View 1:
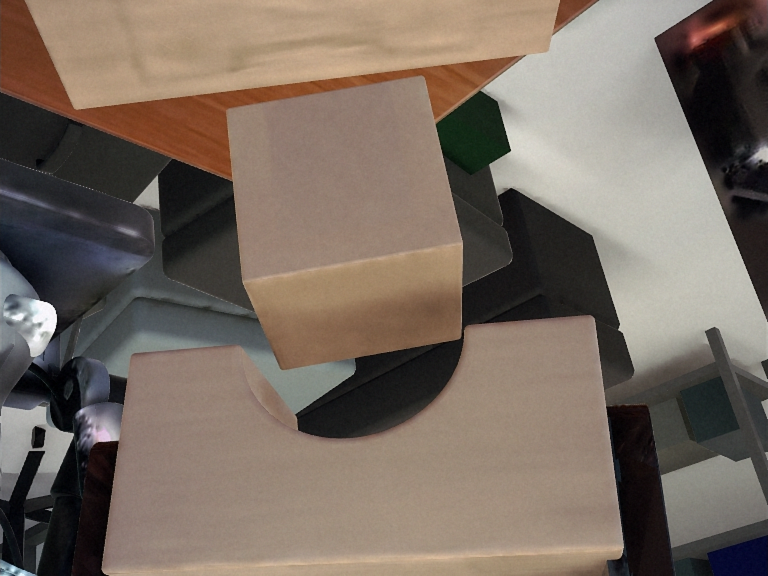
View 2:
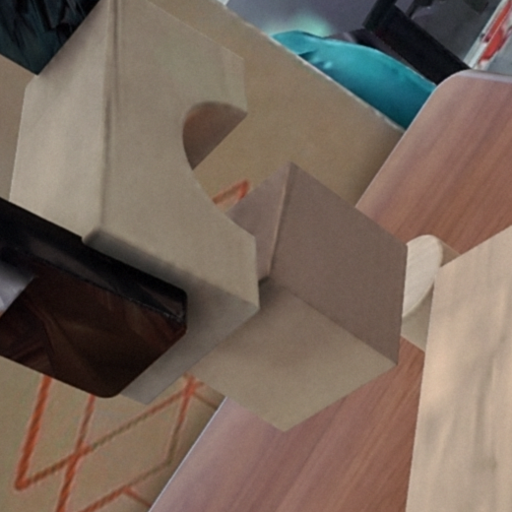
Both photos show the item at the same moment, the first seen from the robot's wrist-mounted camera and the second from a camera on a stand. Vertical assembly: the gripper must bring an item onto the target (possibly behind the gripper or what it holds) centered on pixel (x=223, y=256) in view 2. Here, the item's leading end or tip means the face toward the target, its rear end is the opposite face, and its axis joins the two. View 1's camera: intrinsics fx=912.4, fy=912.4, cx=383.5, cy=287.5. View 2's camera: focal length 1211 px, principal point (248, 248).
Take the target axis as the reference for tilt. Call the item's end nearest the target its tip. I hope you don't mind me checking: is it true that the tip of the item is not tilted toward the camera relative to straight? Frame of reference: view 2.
Yes
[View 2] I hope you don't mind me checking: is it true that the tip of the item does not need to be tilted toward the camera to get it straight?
No
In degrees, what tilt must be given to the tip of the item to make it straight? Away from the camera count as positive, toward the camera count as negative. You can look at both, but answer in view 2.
-7°
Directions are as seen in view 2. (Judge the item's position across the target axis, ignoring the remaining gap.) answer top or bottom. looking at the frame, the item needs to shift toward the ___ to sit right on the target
bottom
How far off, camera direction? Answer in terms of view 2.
2.3 mm too close to the camera.
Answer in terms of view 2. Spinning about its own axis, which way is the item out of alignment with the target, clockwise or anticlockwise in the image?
It's out anticlockwise.
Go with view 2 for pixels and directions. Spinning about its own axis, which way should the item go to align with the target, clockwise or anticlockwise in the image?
It should go clockwise.
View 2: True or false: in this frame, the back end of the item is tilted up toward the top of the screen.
False
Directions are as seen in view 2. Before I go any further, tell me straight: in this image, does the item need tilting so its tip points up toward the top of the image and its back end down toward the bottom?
No
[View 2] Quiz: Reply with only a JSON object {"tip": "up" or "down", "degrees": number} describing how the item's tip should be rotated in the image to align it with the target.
{"tip": "down", "degrees": 6}
